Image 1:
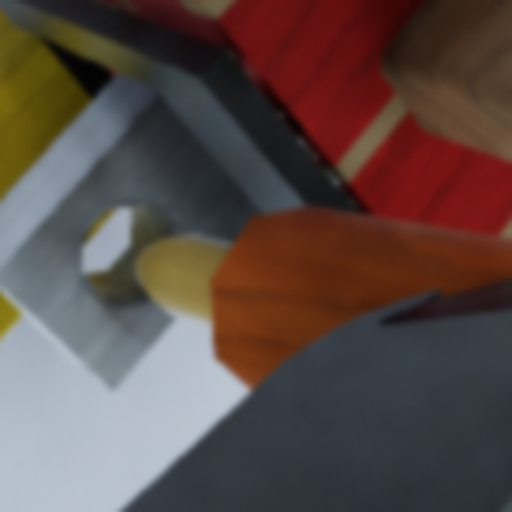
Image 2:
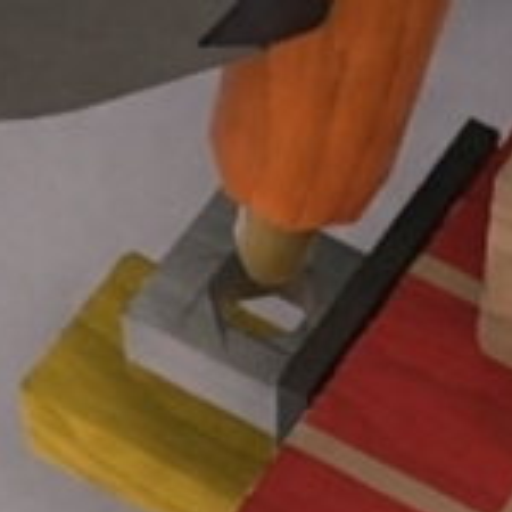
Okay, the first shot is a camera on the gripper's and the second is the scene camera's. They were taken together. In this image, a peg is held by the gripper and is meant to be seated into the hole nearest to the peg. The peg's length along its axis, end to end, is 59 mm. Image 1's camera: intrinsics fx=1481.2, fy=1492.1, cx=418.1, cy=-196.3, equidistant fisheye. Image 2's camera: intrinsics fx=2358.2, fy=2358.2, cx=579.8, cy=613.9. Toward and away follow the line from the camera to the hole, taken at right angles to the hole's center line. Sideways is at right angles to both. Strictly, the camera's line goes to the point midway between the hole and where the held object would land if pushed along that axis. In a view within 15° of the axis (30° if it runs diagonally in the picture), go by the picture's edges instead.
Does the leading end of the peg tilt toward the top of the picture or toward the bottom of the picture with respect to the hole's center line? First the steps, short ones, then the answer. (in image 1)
Leading end at (150,265)
20 mm back along its center line: (324,311)
If it were straight, that would be at (301,357)
The difference has a component of 51.6 px toward the top of the picture
At about 14.68 px/mm, that's 51.6 / 14.68 = 3.5 mm
Its tail end leans asin(3.5 / 20) = 10° that way, so its leading end points toward the bottom of the picture
=> down
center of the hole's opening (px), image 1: (128,254)
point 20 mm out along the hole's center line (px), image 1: (272,343)
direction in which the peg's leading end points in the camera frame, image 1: [-0.72, 0.08, 0.69]
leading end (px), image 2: (266,269)
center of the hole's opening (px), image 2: (265,291)
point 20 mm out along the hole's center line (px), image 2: (261,134)
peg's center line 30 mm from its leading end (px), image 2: (332,39)
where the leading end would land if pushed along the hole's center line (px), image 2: (266,292)
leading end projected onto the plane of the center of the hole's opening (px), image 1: (130,253)
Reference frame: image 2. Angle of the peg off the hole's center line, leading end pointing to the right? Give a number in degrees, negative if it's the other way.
-10
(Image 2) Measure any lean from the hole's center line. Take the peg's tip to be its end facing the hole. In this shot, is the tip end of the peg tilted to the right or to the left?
It's tilted to the left.
